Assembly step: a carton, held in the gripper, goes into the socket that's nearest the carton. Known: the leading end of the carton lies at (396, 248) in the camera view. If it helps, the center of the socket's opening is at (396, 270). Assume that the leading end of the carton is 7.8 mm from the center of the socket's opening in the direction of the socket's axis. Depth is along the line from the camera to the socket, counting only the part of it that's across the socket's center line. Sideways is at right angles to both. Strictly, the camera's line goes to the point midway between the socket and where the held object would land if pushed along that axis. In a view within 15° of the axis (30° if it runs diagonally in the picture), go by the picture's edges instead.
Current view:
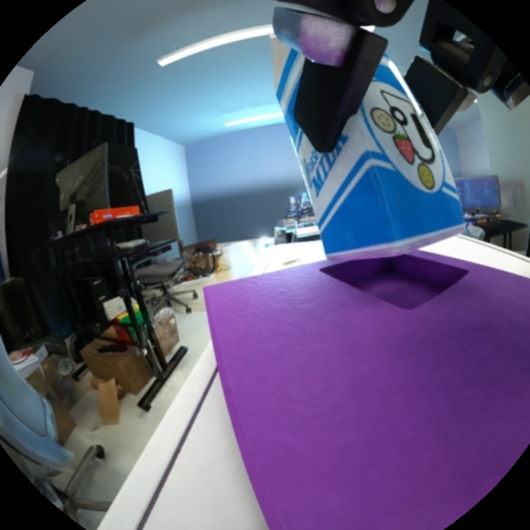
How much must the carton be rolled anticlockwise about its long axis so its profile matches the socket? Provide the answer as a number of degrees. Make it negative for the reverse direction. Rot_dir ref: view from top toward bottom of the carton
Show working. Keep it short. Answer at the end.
Across its bottom, its midline runs from (352, 260) to (427, 238)
Matched to the socket, that would run from (356, 260) to (423, 239)
So it's rolled about 5° clockwise
Answer: 5

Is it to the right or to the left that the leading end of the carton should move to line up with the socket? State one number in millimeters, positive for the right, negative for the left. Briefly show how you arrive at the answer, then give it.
Bottom at (396, 248), socket at (396, 270)
Gap along the axis ≈ 7.8 mm
Pushed straight in, it lands at (395, 270)
Its miss has a component of 0.4 px to the left
Scale that way ≈ 2.74 px/mm
Offset = 0.4 / 2.74 = 0.1 mm
Answer: 0.1

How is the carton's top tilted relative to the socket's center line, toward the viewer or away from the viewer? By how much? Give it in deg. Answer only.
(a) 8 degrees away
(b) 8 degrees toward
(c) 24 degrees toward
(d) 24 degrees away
a

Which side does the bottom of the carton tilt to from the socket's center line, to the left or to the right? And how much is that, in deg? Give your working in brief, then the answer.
Bottom at (396, 248)
30 mm back along its center line: (372, 163)
If it were straight, that would be at (389, 157)
The difference has a component of 18.9 px to the left
At about 2.85 px/mm, that's 18.9 / 2.85 = 6.6 mm
Its top leans asin(6.6 / 30) = 13° that way, so its bottom points to the right
Answer: 13 degrees right
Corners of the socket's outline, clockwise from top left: (314, 269), (388, 250), (471, 271), (409, 313)
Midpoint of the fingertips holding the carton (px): (363, 141)
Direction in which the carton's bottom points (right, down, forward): [0.23, 0.97, 0.02]
